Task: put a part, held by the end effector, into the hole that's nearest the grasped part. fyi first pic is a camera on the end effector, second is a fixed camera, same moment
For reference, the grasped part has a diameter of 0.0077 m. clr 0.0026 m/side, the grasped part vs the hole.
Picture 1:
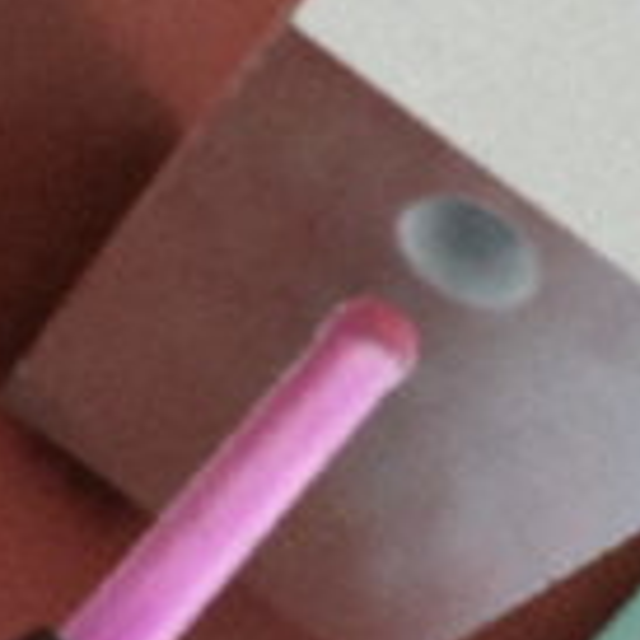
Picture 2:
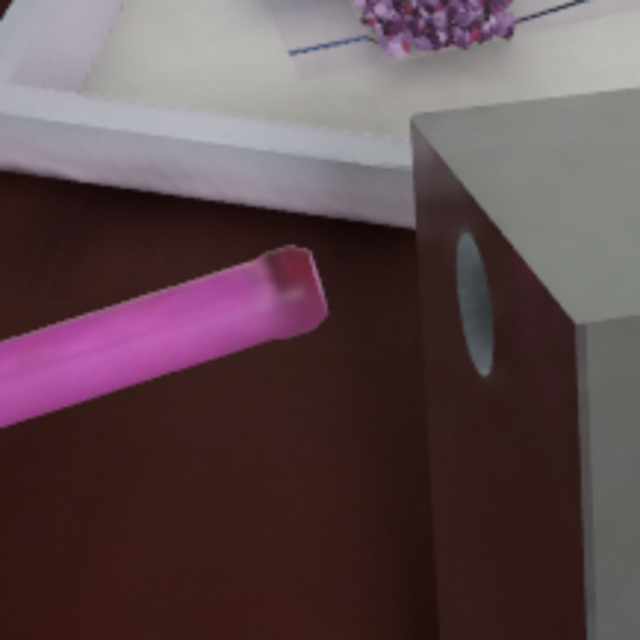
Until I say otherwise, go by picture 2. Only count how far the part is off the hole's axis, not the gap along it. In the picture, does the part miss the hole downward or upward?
It misses upward in the picture.
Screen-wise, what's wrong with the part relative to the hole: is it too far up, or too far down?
It's too far up on the screen.
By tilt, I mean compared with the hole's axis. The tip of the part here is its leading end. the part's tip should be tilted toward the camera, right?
no
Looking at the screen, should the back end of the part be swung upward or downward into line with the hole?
upward
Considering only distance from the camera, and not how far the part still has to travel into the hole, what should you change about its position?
Move it closer to the camera
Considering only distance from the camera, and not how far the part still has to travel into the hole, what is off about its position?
It is too far from the camera
